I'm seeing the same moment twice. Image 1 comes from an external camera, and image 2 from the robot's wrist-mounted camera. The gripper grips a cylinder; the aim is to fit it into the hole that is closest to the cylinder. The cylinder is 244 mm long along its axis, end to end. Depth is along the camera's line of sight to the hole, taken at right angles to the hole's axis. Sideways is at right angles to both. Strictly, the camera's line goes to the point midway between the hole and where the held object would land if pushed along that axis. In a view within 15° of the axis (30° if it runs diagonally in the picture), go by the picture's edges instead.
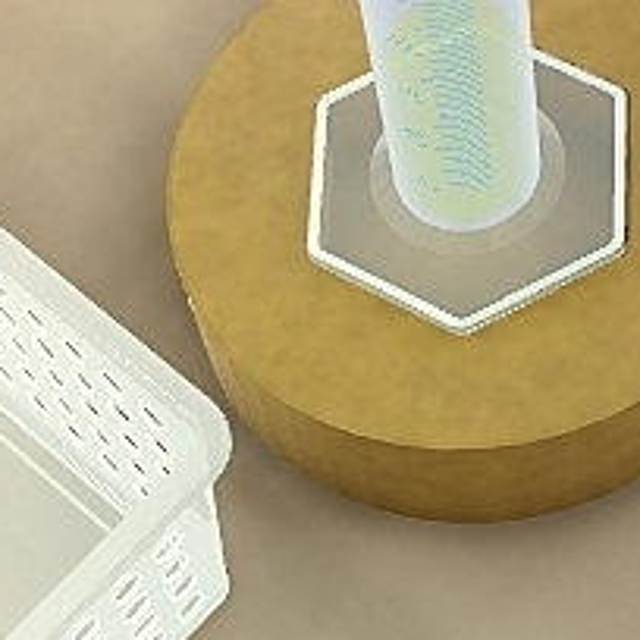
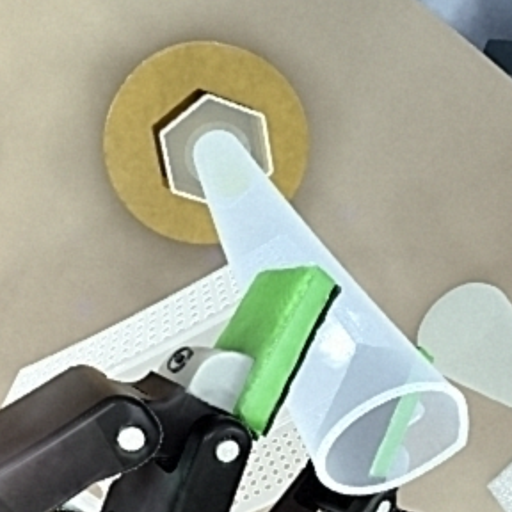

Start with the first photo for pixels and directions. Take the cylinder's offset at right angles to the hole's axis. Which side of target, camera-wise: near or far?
Near.
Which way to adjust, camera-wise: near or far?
Far.
